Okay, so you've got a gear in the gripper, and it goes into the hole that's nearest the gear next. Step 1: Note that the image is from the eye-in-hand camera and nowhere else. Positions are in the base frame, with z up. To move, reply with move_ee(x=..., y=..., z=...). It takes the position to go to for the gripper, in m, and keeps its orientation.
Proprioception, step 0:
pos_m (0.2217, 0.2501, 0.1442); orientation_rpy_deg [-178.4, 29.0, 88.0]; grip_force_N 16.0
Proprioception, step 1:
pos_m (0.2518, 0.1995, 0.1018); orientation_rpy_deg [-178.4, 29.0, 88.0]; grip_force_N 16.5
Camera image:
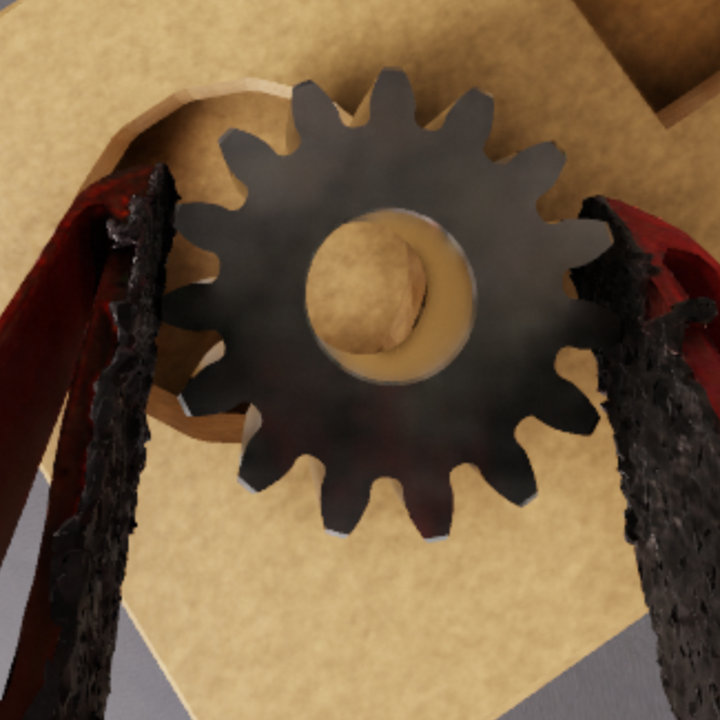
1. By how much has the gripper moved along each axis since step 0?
(0.0301, -0.0506, -0.0424)

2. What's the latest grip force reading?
16.5 N

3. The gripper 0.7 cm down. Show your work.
Now at (0.2518, 0.1995, 0.1018)
Move by (0.0000, 0.0000, -0.0070)
x: 0.2518 + 0.0000 = 0.2518
y: 0.1995 + 0.0000 = 0.1995
z: 0.1018 - 0.0070 = 0.0948
So: move_ee(x=0.2518, y=0.1995, z=0.0948)
